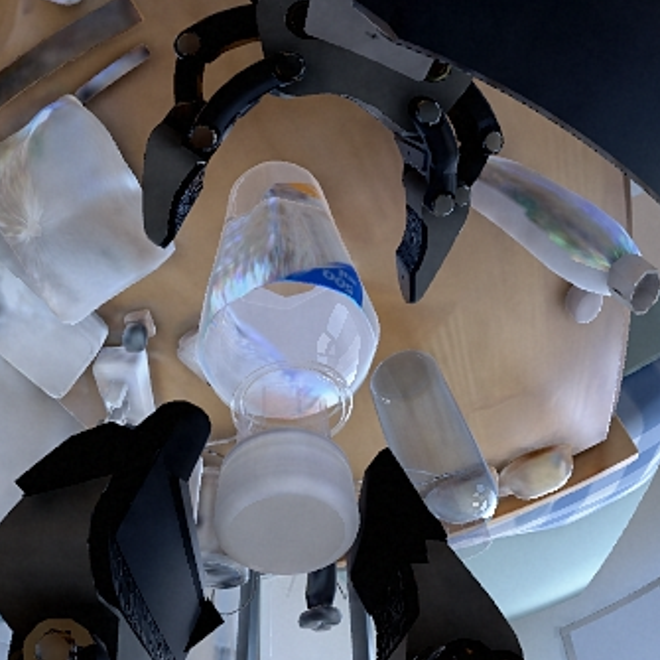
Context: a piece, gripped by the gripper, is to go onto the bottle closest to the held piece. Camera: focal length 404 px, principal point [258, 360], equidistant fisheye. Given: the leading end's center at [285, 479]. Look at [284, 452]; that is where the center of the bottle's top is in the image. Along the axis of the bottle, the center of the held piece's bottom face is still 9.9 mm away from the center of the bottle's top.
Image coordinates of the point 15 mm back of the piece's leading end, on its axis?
[286, 527]

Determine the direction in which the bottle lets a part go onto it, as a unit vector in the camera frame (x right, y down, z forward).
[0.02, -0.62, 0.78]

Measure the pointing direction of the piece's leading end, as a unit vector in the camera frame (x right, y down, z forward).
[0.04, -0.40, 0.91]

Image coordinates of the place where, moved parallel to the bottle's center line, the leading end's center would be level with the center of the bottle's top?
[284, 446]

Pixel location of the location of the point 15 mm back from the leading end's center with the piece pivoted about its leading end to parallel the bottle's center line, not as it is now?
[287, 538]

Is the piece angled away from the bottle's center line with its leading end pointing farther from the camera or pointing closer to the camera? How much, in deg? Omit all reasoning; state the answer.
Farther, 14.7°

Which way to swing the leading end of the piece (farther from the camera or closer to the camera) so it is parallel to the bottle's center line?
Closer

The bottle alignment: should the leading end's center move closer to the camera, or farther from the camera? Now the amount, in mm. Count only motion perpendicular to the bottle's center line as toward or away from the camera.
Farther, 2.5 mm

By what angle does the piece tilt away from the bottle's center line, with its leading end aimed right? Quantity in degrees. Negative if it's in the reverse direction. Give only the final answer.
0.2

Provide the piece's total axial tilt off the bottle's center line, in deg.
14.7°
